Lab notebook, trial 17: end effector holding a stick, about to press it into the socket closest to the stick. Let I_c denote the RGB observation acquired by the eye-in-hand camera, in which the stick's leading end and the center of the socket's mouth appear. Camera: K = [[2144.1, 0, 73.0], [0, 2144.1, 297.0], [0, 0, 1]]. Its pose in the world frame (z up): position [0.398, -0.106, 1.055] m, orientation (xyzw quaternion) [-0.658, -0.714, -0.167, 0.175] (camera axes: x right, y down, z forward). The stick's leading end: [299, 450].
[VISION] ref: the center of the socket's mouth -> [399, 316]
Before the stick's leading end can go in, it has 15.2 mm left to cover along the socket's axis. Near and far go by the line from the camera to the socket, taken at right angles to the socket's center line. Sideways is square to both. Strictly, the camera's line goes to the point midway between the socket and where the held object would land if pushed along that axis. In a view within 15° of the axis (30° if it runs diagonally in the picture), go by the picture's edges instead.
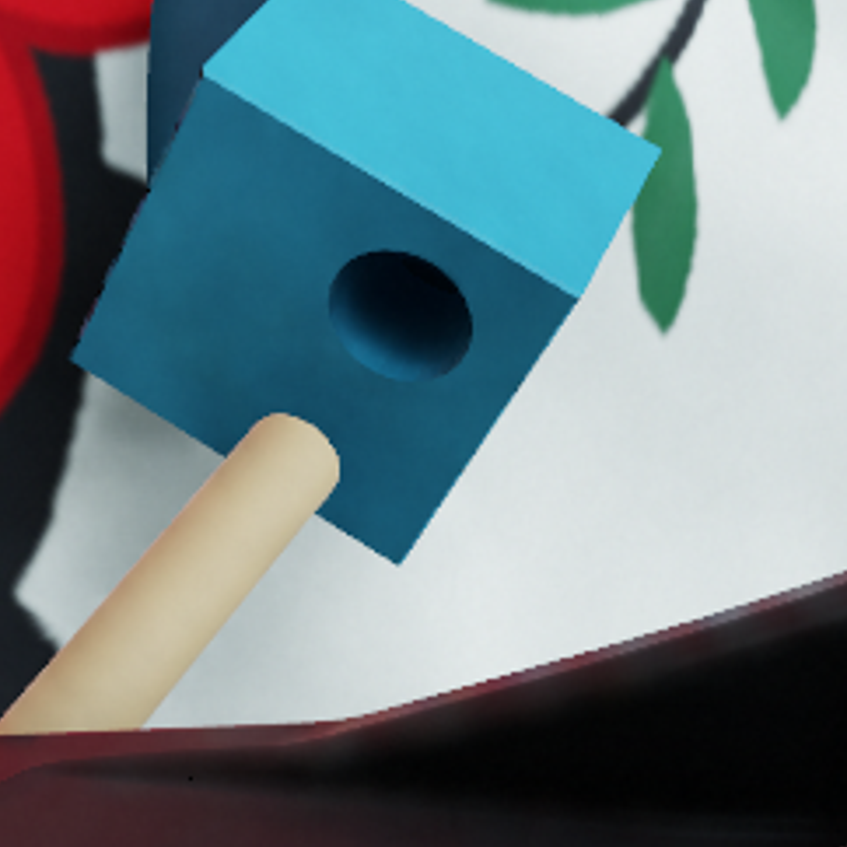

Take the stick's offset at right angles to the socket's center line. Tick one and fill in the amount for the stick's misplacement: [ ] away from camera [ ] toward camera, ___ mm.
Away from camera, 4.9 mm

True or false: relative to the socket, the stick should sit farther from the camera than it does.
False

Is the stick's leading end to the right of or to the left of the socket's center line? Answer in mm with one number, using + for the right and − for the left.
-0.7

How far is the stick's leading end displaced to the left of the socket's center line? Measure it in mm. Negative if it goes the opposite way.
0.7

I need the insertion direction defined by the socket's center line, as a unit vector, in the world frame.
[-0.54, 0.70, -0.46]

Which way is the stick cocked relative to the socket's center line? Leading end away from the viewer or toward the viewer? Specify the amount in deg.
11° toward

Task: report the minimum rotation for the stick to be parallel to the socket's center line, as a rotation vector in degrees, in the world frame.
[-8, -8, -2]

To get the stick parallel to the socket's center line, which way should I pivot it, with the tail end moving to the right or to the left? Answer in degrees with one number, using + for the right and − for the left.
5

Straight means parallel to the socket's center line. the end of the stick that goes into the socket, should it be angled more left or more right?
left
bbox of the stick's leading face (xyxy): [256, 410, 343, 490]
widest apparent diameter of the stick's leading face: 101 px
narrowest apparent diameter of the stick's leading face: 62 px
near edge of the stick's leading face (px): [316, 423]
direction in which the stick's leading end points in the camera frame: [0.56, -0.56, 0.61]
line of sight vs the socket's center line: 36°
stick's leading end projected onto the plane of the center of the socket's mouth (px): [365, 351]
